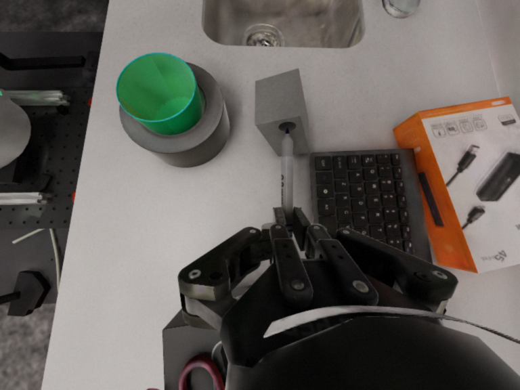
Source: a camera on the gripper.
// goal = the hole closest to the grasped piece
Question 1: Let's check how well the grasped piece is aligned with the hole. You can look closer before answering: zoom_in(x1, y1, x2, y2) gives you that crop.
zoom_in(230, 80, 330, 180)
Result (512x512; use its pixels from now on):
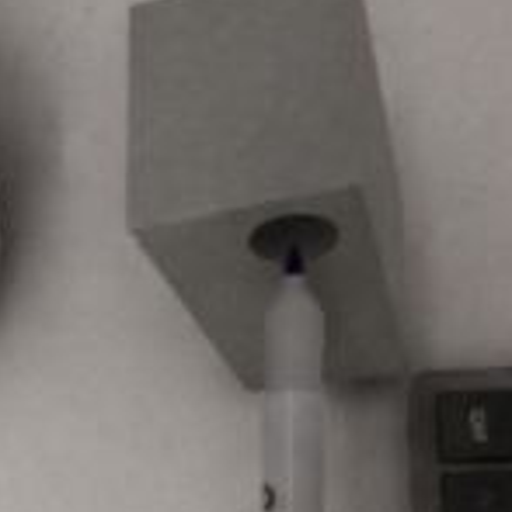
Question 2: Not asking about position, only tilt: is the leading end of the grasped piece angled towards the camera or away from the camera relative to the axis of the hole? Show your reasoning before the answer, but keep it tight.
Leading end at (294, 243)
30 mm back along its center line: (293, 399)
If it were straight, that would be at (297, 392)
The difference has a component of 7.1 px away from the camera
At about 1.98 px/mm, that's 7.1 / 1.98 = 3.6 mm
Its tail end leans asin(3.6 / 30) = 7° that way, so its leading end points towards the camera
Final answer: towards
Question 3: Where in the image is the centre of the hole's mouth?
(293, 239)
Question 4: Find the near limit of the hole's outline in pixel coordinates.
(293, 214)
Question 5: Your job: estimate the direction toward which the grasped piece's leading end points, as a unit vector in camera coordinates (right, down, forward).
[0.01, -1.00, 0.05]
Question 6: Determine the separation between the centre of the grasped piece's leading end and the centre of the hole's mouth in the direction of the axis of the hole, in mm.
1.0
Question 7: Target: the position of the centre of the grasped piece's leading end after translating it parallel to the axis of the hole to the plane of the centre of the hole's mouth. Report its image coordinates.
(293, 238)
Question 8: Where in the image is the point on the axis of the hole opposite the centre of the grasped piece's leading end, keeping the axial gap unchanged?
(293, 244)
